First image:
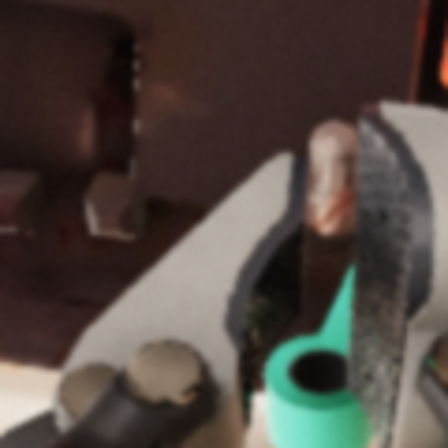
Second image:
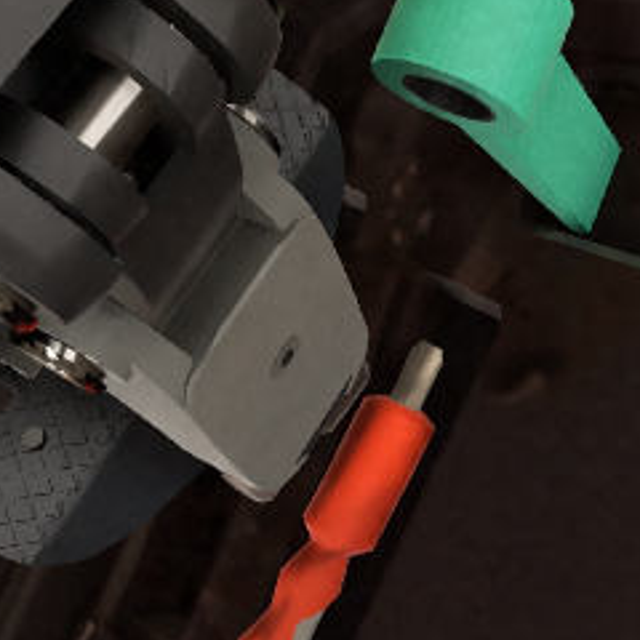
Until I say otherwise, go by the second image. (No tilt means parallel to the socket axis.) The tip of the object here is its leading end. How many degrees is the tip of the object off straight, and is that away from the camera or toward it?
14°, away from the camera
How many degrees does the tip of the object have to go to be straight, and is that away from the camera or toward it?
14°, toward the camera
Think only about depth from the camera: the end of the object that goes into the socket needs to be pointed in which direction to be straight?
Toward the camera
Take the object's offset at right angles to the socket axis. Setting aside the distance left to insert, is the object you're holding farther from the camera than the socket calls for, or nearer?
Farther
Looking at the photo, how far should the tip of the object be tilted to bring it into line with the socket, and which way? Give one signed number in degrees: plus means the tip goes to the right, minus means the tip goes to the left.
-14°
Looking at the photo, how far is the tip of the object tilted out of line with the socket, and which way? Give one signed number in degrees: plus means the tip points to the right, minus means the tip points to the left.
14°
